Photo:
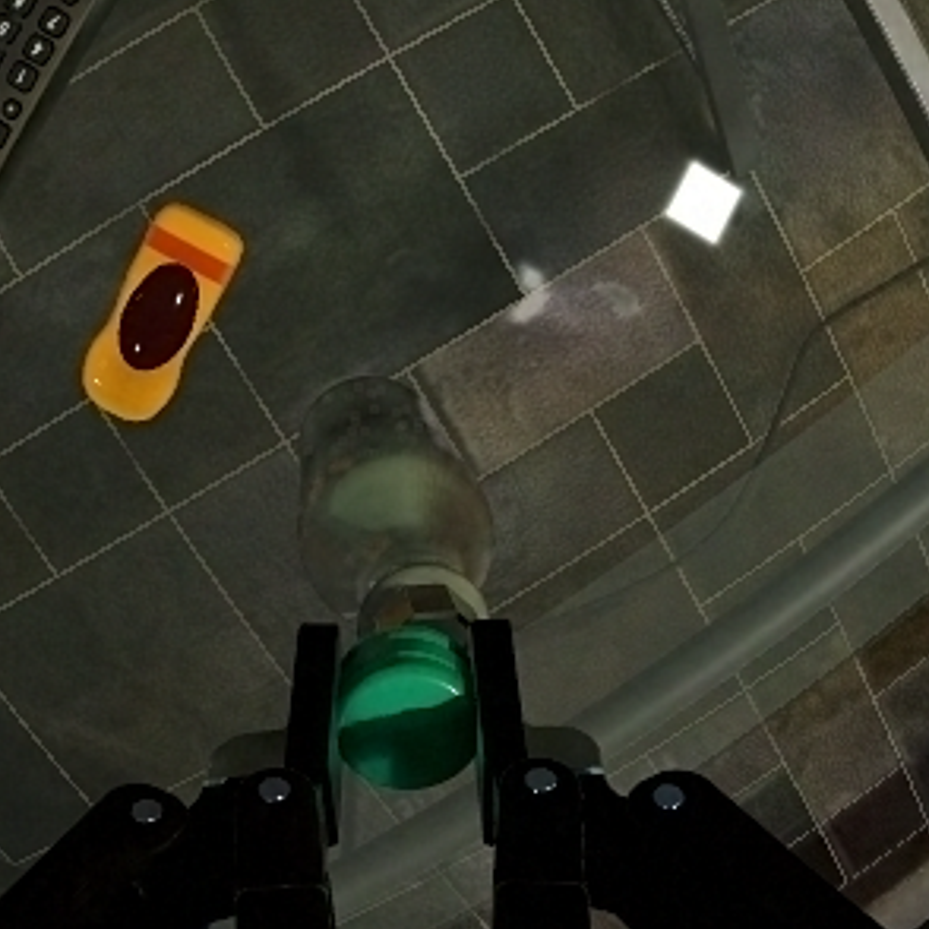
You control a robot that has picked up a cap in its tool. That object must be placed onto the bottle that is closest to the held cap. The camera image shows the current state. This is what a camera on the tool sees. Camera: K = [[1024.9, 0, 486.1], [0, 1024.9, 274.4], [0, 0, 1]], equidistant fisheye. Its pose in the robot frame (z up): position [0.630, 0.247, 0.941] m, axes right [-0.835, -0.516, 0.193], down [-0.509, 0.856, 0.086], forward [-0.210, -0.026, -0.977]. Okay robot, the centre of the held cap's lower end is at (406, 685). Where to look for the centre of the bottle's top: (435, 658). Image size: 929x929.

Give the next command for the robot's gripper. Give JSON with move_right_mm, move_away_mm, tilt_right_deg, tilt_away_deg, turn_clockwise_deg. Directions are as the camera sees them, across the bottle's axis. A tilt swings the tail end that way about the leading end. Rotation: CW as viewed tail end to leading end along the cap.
{"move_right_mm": 6.4, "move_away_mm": -1.8, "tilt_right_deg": 6, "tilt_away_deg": -1, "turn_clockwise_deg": 0}

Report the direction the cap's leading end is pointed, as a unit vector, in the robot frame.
[-0.07, -0.08, -0.99]

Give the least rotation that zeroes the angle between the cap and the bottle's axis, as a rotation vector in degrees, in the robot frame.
[5, -4, 0]

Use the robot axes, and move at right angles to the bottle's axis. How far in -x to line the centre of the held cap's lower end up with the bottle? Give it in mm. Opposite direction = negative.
3
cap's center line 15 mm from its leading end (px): (408, 728)
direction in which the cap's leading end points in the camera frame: [-0.09, -0.12, 0.99]
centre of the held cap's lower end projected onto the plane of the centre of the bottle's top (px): (404, 676)
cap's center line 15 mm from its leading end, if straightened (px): (417, 725)
